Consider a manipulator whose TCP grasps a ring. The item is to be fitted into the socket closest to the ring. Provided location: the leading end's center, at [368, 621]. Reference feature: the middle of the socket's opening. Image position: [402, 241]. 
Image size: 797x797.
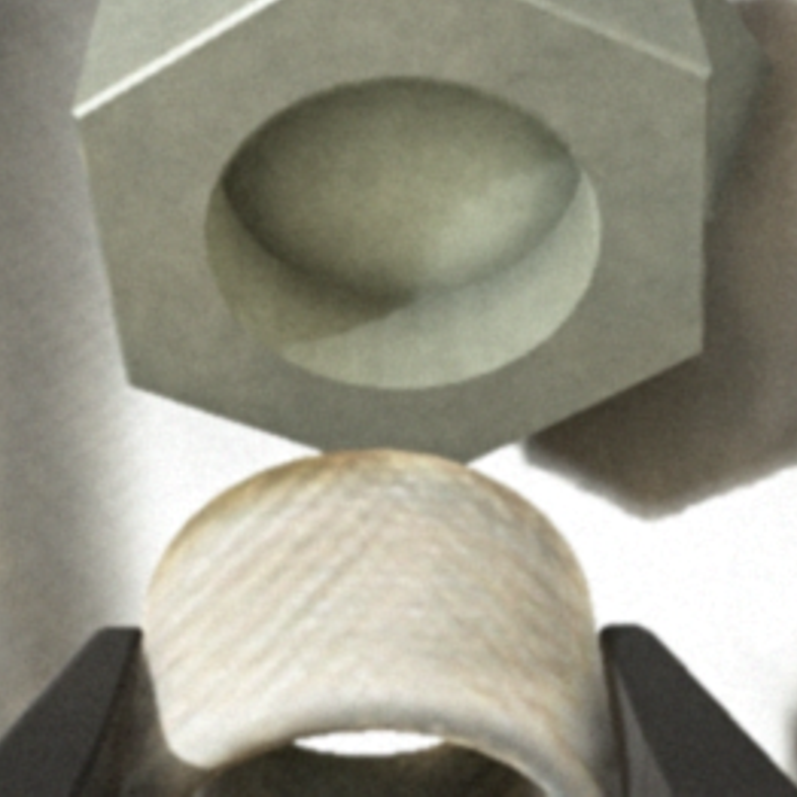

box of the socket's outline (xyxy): [204, 76, 599, 388]
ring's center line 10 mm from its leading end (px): [369, 743]
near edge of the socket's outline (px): [402, 75]
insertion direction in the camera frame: [-0.01, -0.54, 0.84]
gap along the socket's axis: 35.8 mm
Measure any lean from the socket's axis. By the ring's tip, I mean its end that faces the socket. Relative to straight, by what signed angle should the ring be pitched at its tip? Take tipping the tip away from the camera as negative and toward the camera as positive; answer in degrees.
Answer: +5°
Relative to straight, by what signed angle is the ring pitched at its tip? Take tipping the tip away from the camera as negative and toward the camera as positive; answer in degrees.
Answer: -5°
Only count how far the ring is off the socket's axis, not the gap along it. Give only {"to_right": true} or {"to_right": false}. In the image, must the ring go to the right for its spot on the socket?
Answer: {"to_right": true}
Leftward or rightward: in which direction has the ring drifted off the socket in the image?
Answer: Leftward
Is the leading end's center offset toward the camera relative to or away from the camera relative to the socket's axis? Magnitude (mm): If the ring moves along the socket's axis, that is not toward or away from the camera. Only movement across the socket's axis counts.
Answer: away, 3.2 mm
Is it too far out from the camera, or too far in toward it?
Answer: Too far out from the camera, 3.2 mm.
